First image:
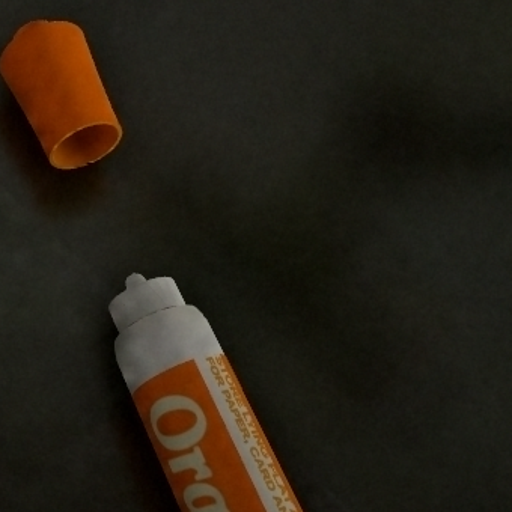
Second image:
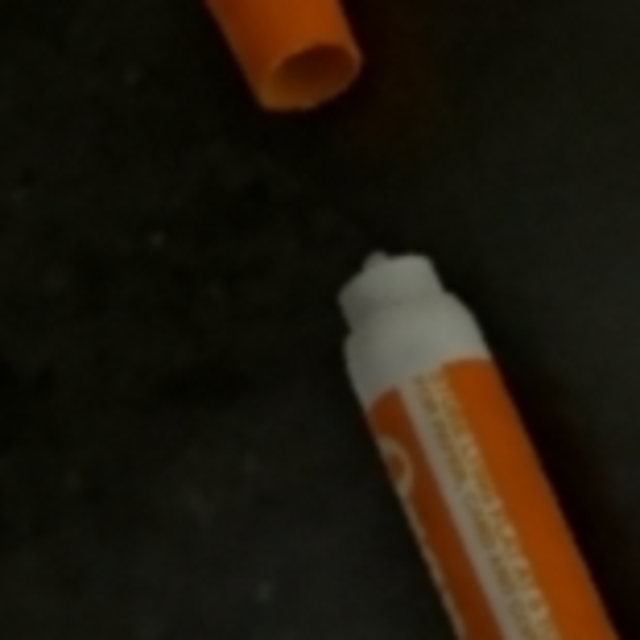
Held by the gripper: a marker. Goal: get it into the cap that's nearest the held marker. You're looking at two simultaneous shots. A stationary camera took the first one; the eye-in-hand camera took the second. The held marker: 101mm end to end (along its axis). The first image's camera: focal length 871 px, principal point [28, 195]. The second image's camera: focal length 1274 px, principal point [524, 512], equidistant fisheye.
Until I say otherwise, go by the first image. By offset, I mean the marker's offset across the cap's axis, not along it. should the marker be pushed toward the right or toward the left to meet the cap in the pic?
toward the right
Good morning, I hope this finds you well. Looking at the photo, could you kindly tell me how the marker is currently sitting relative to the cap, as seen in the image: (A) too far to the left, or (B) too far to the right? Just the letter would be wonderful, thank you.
A
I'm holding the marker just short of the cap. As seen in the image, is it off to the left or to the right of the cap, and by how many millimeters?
To the left, 2 mm
